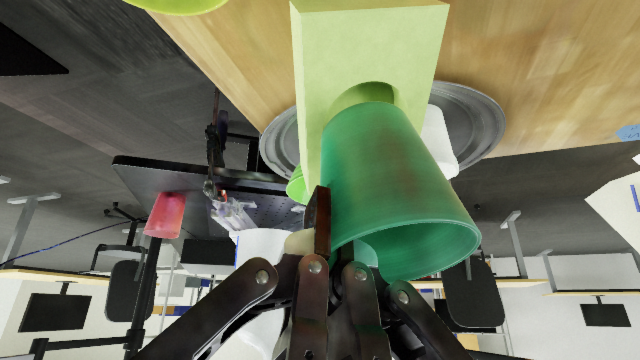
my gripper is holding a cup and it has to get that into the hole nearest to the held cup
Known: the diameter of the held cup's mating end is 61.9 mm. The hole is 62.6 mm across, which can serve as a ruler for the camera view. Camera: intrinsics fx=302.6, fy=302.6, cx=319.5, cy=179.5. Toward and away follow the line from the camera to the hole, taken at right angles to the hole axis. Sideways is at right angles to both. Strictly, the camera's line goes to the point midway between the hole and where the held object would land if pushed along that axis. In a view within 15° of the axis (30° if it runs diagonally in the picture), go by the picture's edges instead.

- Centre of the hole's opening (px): [366, 124]

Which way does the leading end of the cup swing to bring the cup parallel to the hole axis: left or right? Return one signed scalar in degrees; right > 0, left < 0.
-12
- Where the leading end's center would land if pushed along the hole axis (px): [354, 118]
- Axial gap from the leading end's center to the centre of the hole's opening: 2.28 cm
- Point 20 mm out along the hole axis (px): [375, 139]
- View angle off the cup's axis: 47°
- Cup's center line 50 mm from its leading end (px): [382, 201]

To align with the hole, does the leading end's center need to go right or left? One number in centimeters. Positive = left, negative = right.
-0.47

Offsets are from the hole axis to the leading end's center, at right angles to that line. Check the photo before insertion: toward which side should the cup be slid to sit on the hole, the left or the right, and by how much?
The right, 4.7 mm

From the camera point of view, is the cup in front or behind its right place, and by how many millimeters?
In front, 10.1 mm

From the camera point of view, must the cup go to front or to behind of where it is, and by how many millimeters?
To behind, 10.1 mm
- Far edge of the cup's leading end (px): [381, 157]

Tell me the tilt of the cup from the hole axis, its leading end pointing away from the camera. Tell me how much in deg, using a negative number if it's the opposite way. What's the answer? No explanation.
-9
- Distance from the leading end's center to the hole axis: 1.11 cm
